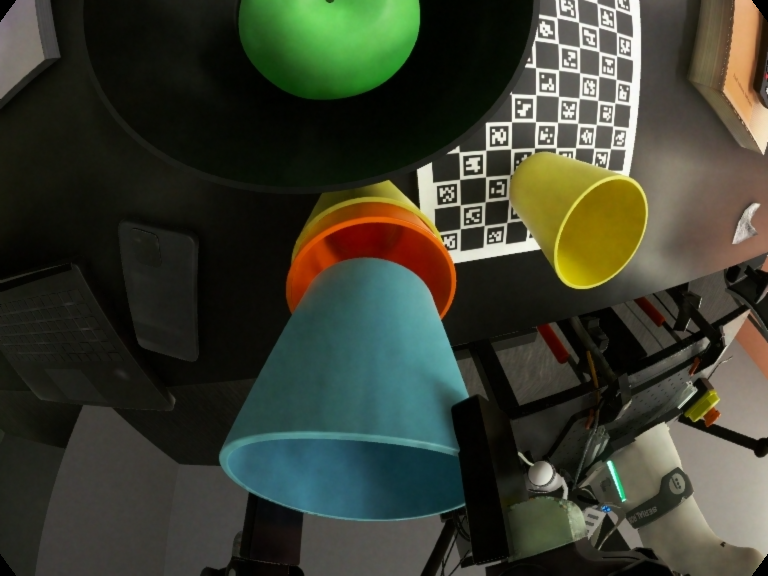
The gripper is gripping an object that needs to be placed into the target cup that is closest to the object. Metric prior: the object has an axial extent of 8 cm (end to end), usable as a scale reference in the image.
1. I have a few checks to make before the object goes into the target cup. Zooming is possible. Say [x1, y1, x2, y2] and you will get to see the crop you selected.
[130, 110, 570, 550]
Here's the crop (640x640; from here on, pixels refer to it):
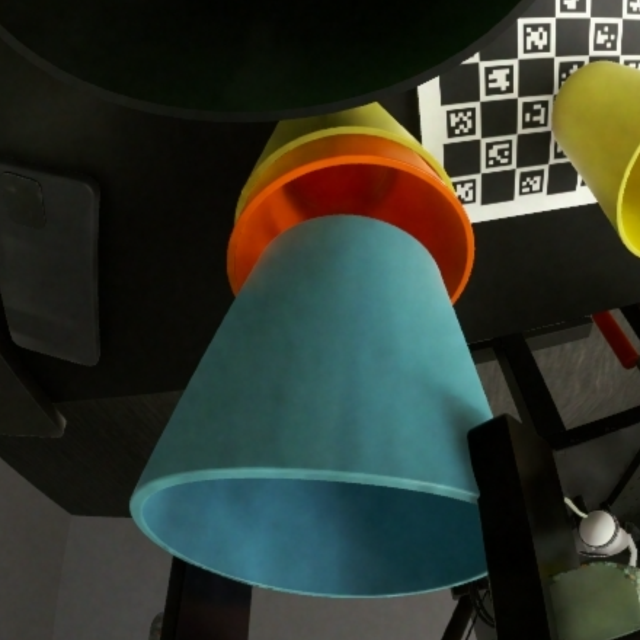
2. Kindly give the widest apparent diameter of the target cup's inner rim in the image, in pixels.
232
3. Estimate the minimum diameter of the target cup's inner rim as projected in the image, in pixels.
184
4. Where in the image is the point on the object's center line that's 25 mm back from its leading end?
(342, 354)
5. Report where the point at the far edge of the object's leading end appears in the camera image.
(356, 355)
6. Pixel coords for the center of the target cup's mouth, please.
(353, 271)
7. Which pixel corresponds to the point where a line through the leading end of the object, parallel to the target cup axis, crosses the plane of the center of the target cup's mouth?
(345, 281)
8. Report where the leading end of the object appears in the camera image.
(347, 293)
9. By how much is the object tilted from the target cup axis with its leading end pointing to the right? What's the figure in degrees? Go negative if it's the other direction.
8
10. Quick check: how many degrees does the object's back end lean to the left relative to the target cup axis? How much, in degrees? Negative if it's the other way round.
8
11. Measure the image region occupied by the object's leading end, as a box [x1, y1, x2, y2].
[254, 211, 441, 355]
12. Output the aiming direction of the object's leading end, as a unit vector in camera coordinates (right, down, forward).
[0.02, -0.60, 0.80]
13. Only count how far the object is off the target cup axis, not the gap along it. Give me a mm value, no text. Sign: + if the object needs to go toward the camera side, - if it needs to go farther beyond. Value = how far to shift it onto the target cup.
3.6
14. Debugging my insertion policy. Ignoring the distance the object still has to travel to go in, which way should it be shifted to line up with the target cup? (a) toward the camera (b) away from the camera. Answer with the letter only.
a
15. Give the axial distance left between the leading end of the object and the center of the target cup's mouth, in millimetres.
5.5
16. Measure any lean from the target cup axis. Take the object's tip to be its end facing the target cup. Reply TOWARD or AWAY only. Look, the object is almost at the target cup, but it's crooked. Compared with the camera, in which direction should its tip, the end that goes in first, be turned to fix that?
TOWARD
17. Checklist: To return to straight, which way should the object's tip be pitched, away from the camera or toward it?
The tip should be pitched 2° toward the camera.
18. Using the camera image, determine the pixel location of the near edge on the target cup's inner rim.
(338, 164)
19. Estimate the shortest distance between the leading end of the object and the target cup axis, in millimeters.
4.6
